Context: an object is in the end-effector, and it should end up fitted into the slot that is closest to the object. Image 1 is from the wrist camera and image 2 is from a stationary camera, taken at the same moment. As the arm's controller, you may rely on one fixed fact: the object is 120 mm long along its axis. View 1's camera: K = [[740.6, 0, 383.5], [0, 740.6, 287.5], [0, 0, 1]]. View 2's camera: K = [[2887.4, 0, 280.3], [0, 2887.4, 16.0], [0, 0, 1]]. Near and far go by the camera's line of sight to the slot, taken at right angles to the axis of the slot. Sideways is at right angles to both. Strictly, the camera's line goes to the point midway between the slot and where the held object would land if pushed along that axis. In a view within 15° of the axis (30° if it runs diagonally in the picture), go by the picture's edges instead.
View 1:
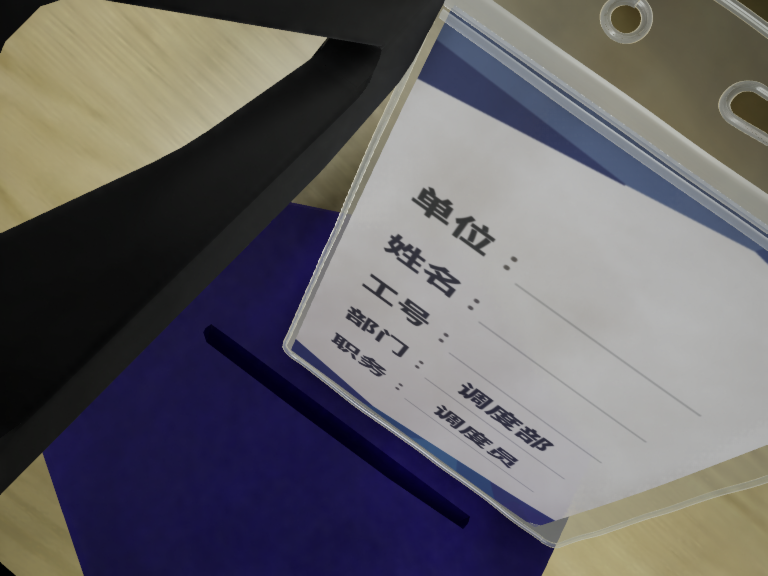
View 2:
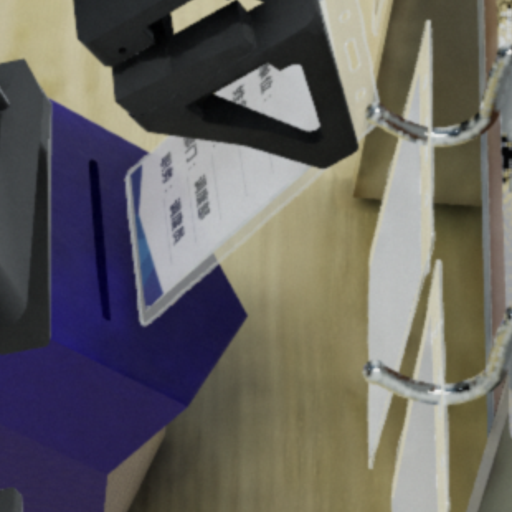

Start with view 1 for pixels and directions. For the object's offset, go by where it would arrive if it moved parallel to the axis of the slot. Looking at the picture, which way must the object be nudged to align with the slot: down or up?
Up

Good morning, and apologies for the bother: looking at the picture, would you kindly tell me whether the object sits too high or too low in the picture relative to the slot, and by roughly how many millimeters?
Too low, by 7.4 mm

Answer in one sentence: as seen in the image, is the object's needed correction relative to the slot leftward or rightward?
Its needed correction is leftward.

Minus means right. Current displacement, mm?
-15.2 mm
